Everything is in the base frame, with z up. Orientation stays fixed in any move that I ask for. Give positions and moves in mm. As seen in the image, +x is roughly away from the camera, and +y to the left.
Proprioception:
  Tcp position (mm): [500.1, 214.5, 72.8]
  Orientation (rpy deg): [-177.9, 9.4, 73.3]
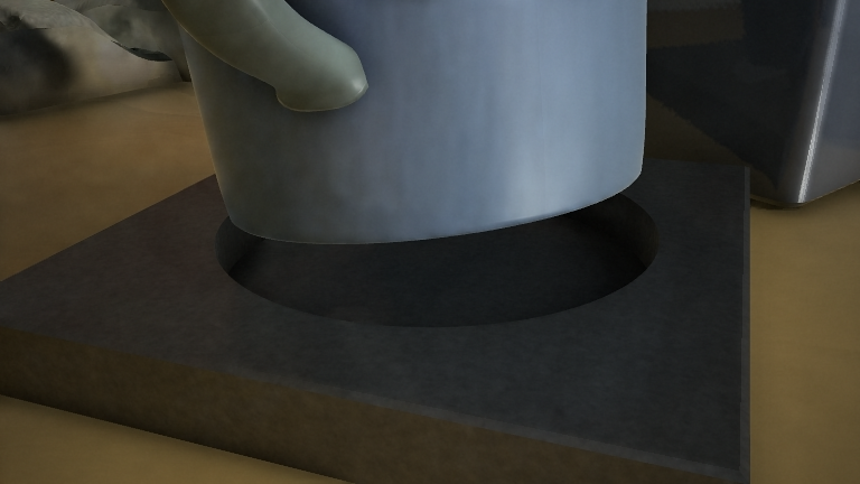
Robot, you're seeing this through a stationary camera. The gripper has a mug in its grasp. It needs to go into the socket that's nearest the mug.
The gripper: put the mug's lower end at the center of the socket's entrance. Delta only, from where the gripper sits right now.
[0.5, -0.3, -7.7]
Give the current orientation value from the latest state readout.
[-177.9, 9.4, 73.3]
